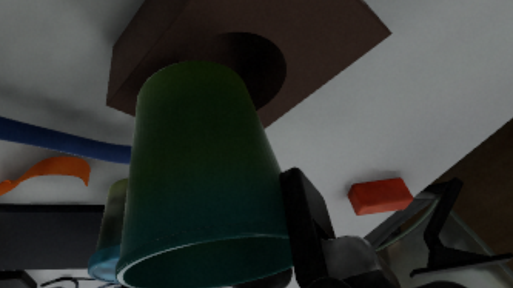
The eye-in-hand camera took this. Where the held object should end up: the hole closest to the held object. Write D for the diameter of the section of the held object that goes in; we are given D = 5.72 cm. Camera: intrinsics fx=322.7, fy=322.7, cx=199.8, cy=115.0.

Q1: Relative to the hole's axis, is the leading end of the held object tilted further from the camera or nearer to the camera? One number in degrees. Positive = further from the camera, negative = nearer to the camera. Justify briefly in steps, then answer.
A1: If it were straight, the held object would be seen about 45° from end-on
It's seen about 49° from end-on
Its back end leans 49 - 45 = 4° further from the camera, so its leading end points nearer to the camera
=> -4
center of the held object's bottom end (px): (192, 98)
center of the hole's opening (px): (229, 81)
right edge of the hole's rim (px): (286, 70)
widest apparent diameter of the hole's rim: 117 px
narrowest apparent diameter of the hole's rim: 85 px
